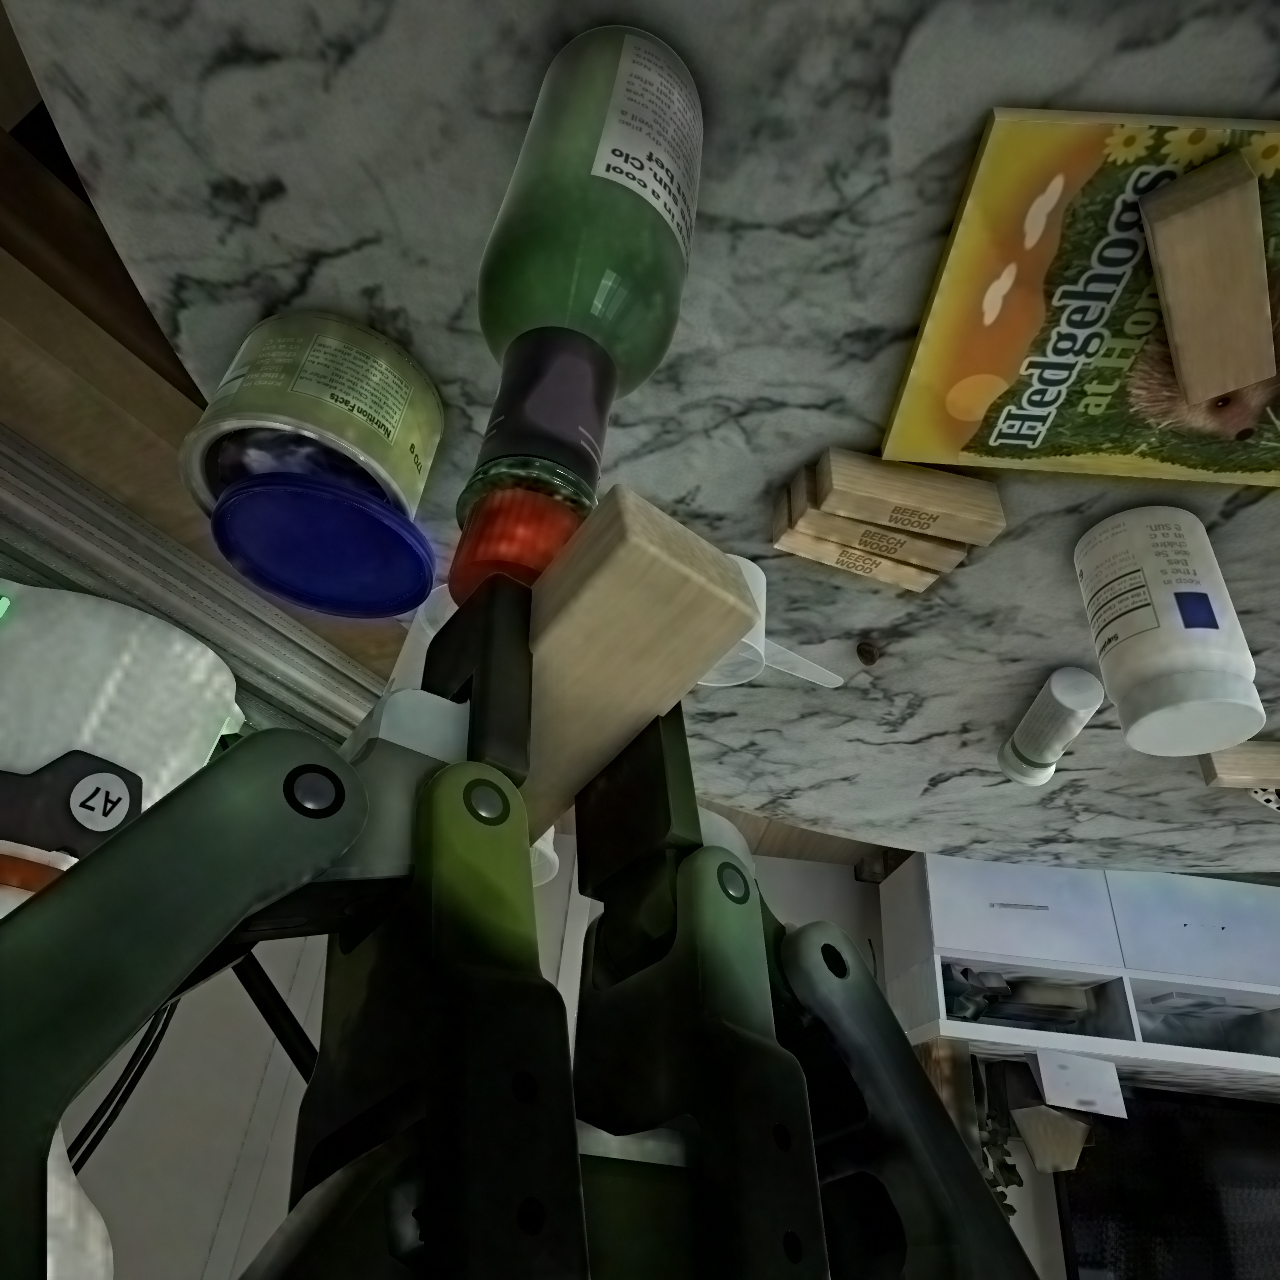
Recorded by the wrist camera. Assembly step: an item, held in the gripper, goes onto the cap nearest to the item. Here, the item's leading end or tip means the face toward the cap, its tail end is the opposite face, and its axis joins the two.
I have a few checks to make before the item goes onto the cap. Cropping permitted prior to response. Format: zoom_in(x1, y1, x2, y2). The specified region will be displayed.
zoom_in(160, 360, 750, 950)
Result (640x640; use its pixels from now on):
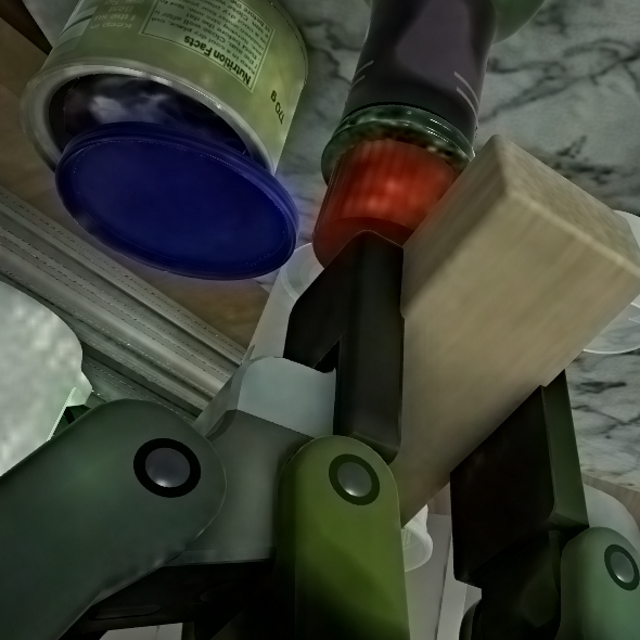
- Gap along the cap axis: 15.8 mm
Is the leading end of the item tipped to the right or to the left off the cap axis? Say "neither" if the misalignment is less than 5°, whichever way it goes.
Left
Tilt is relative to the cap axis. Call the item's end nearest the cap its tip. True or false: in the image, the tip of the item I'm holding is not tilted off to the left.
False
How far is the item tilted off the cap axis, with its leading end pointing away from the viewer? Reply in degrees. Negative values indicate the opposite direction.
21
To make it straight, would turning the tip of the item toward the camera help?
Yes
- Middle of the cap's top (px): x=379, y=260
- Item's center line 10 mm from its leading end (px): x=414, y=393
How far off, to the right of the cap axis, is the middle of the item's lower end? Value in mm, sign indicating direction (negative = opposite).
7.7
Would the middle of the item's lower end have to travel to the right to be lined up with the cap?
No
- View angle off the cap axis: 56°
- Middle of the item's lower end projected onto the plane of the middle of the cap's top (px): x=426, y=266
